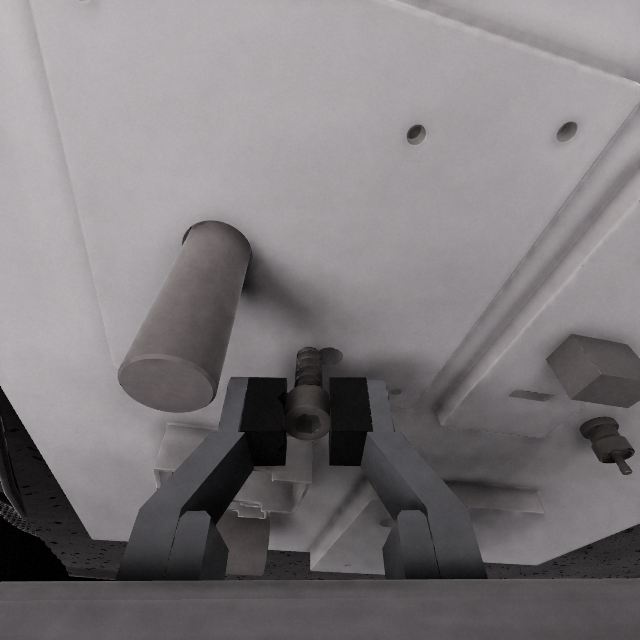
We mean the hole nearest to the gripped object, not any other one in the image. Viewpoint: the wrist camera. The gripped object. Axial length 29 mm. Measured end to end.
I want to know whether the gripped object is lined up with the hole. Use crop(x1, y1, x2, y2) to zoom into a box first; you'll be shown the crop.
crop(250, 310, 380, 440)
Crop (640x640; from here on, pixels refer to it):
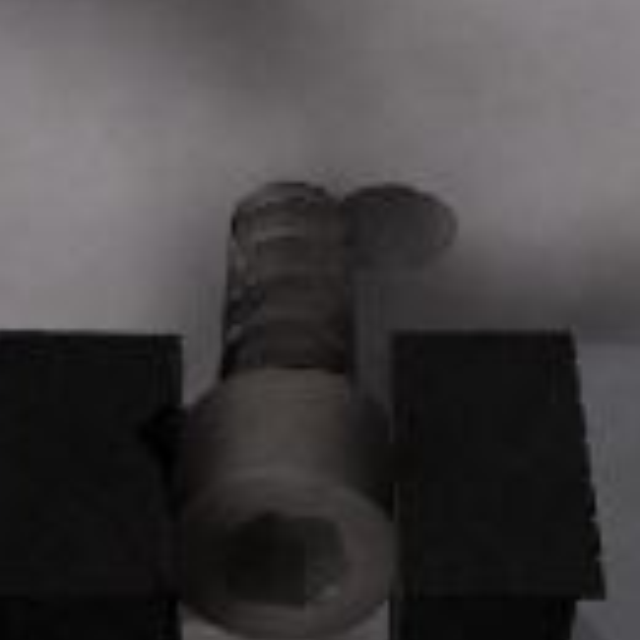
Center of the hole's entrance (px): [390, 232]
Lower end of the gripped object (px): [292, 228]
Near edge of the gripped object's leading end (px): [290, 177]
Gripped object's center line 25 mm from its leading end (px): [283, 512]
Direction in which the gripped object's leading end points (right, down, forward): [-0.01, -0.52, 0.86]
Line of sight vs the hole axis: 48.9 deg
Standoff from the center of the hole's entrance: 1.6 mm
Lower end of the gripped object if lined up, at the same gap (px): [391, 250]
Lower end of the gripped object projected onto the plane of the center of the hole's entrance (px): [292, 210]
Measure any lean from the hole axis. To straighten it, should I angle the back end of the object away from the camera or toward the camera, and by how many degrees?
Away from the camera, 11.7 degrees
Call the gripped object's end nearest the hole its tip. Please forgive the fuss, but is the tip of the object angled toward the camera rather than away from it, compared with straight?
No
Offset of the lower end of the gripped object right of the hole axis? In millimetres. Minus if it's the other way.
-6.5
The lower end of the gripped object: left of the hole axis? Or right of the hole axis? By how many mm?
Left, 6.5 mm
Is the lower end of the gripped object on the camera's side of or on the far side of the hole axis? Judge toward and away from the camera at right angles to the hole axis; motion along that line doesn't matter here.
Camera's side
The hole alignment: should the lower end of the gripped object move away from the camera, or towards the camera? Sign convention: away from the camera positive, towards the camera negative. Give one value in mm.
+2.3
